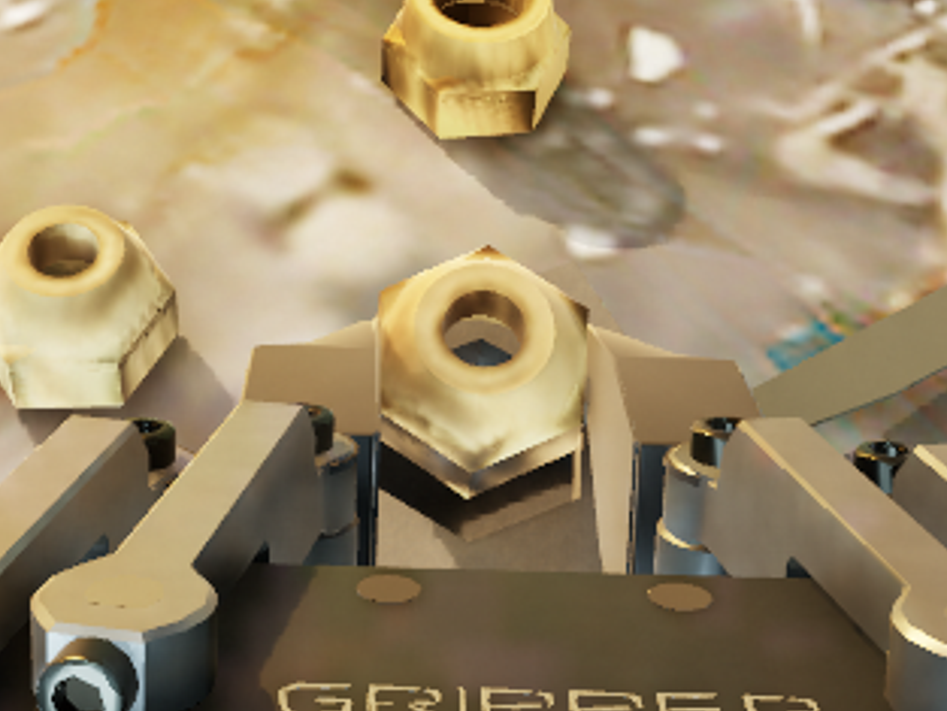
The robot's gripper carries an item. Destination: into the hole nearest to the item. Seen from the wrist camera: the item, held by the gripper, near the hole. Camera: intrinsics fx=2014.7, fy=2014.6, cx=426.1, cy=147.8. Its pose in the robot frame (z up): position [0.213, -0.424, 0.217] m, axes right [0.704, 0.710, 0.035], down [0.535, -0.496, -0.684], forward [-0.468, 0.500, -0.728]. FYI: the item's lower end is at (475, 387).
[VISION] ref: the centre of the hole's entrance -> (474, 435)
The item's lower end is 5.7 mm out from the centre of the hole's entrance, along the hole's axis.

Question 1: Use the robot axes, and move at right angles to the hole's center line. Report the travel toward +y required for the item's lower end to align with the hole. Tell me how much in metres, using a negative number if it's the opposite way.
-0.0019

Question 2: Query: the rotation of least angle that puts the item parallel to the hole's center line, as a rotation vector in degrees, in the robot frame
[-11, -11, 0]
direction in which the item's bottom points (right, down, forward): [-0.03, 0.46, 0.89]
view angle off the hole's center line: 35.2°

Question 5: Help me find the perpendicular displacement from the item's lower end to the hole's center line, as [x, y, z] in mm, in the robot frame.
[2.2, -1.9, 0.0]
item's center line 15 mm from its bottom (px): (482, 339)

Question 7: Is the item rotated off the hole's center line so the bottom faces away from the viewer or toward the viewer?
away

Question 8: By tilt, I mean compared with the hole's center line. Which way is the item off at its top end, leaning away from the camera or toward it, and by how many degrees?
Toward the camera, 15.7°

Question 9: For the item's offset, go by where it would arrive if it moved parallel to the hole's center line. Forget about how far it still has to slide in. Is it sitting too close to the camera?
No
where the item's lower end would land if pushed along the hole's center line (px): (473, 415)

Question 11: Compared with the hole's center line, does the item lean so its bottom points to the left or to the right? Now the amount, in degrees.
left, 1.2°
